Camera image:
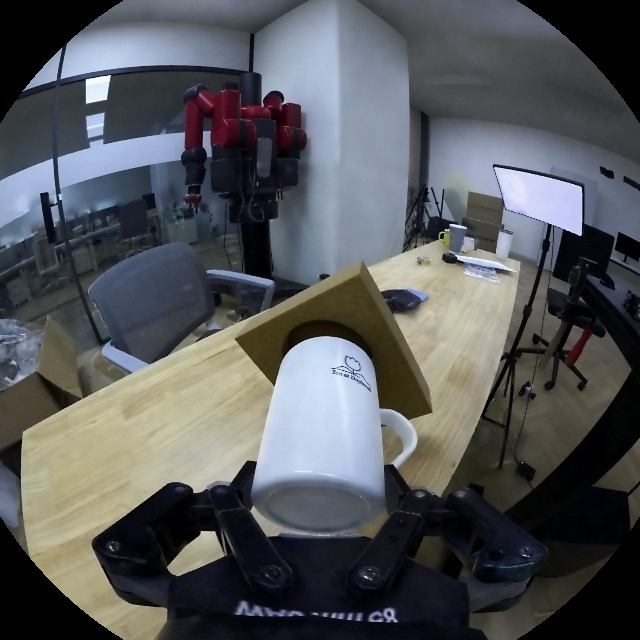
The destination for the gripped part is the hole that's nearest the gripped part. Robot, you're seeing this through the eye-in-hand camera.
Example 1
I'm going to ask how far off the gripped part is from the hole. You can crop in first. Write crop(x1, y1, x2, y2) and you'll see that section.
crop(220, 230, 510, 520)
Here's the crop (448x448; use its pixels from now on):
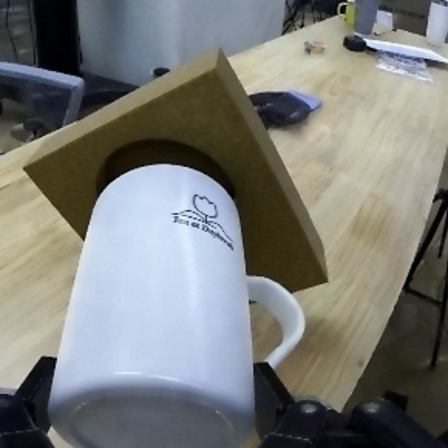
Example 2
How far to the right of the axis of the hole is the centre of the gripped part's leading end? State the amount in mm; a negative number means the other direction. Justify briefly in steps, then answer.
Leading end at (165, 230), hole at (164, 200)
Gap along the axis ≈ 24.8 mm
Pushed straight in, it lands at (172, 203)
Its miss has a component of 9.0 px to the right
Scale that way ≈ 1.62 px/mm
Offset = 9.0 / 1.62 = 5.6 mm
=> 5.6
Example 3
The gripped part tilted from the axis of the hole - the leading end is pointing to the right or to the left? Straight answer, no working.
Left
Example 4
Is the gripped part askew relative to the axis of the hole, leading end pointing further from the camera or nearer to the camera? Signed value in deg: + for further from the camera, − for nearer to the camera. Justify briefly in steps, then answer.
If it were straight, the gripped part would be seen about 45° from end-on
It's seen about 33° from end-on
Its back end leans 45 - 33 = 12° nearer to the camera, so its leading end points further from the camera
=> 12
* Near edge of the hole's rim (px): (179, 141)
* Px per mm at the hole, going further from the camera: 1.2
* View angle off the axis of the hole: 40 degrees
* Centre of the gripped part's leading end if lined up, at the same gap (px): (156, 227)
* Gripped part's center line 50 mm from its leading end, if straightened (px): (146, 299)
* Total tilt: 13 degrees
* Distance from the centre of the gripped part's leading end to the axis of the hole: 5.6 mm
